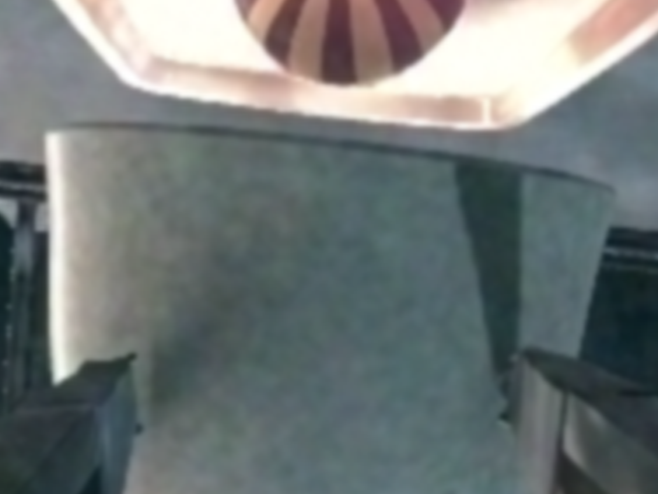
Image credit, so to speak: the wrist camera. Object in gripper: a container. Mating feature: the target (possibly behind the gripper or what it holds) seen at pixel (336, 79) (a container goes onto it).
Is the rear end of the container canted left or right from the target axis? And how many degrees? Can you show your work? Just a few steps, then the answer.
Leading end at (329, 163)
50 mm back along its center line: (307, 380)
If it were straight, that would be at (305, 382)
The difference has a component of 1.3 px right
At about 4.26 px/mm, that's 1.3 / 4.26 = 0.3 mm
Its rear end leans asin(0.3 / 50) = 0° that way
Final answer: 0 degrees
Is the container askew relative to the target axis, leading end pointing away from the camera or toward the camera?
toward
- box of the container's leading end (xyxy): [46, 119, 615, 193]
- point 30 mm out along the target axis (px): (322, 209)
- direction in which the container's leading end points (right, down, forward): [0.10, -0.98, -0.18]
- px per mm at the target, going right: 4.3
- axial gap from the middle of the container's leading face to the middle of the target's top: 20.5 mm
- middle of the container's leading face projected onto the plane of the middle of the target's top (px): (339, 70)
